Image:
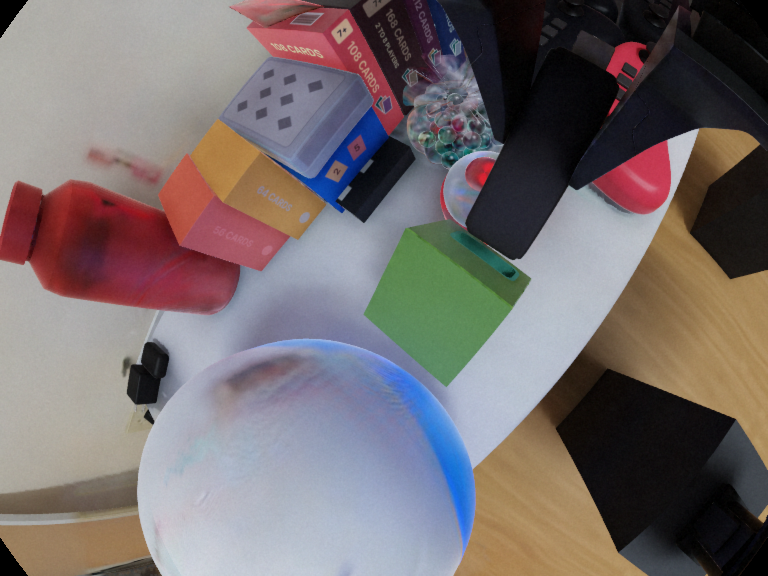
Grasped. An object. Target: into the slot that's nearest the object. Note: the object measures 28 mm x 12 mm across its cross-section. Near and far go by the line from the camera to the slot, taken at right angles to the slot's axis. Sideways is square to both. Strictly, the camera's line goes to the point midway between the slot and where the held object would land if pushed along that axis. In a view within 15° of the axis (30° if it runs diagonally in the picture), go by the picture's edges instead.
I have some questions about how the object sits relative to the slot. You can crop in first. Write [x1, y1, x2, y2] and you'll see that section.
[330, 0, 690, 360]
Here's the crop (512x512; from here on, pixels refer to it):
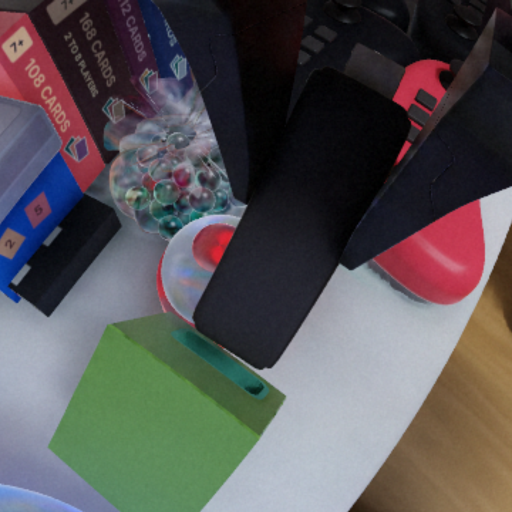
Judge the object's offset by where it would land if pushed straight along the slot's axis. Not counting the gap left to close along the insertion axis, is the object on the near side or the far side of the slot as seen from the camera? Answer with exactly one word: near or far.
near
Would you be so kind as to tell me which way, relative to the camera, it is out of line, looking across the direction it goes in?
Toward the camera
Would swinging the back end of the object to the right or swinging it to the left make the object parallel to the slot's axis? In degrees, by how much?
1 deg right
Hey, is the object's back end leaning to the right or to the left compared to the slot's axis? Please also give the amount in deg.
1 deg left
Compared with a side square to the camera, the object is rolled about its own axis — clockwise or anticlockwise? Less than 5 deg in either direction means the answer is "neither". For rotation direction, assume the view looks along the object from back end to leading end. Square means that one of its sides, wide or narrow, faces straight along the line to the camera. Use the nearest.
neither
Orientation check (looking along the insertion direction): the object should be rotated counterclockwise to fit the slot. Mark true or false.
False
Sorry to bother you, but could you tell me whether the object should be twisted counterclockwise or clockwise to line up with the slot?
Clockwise
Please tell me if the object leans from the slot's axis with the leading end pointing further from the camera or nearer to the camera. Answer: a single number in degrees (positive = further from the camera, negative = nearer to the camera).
7
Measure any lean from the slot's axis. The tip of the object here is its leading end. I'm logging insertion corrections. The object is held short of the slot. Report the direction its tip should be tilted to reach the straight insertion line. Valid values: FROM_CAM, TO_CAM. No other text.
TO_CAM
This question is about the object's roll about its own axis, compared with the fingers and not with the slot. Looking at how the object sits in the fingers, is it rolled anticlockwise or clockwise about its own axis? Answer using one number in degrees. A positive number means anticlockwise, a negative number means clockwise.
7
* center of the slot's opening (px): (221, 361)
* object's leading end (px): (229, 346)
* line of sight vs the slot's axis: 72 deg
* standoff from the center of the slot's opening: 9 mm
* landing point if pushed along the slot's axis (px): (215, 369)
